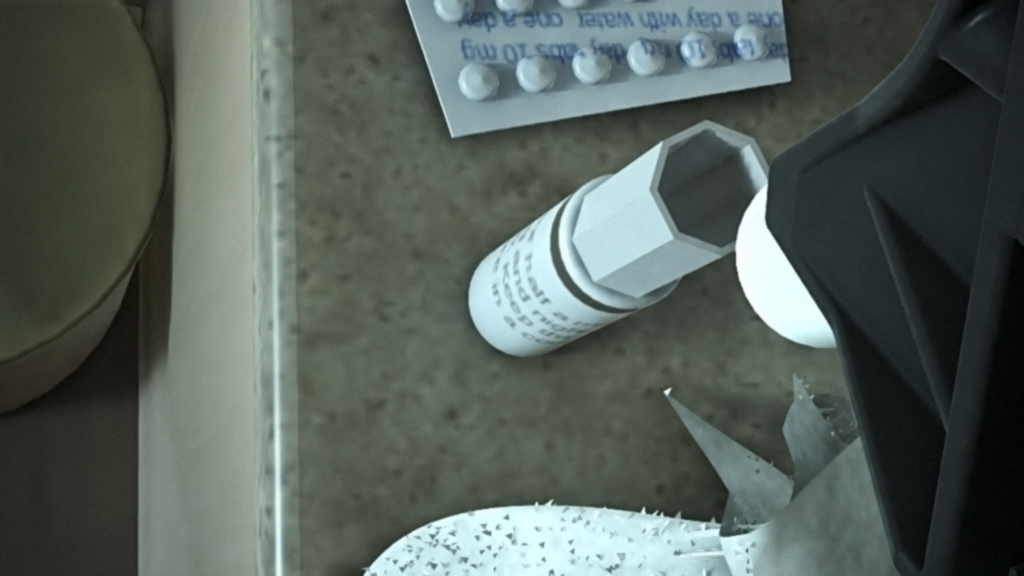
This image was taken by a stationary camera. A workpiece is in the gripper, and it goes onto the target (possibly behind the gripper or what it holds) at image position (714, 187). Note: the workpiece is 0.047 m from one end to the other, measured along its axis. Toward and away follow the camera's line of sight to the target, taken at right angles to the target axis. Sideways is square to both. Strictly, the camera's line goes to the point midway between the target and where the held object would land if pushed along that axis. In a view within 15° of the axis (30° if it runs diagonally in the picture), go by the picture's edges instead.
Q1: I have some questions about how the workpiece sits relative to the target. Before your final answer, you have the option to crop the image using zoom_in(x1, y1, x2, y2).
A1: zoom_in(510, 40, 1000, 530)
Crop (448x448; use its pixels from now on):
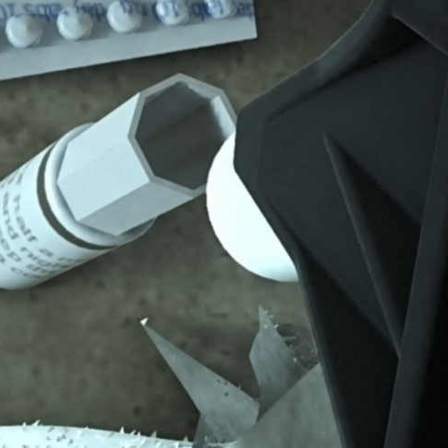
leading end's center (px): (278, 201)
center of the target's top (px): (186, 134)
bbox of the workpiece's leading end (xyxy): [203, 122, 351, 281]
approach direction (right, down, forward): [-0.28, 0.17, 0.95]
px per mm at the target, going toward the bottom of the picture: 5.2
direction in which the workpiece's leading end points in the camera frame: [-0.28, 0.15, 0.95]
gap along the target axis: 20.3 mm
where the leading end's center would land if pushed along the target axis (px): (231, 221)
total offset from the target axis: 18.7 mm
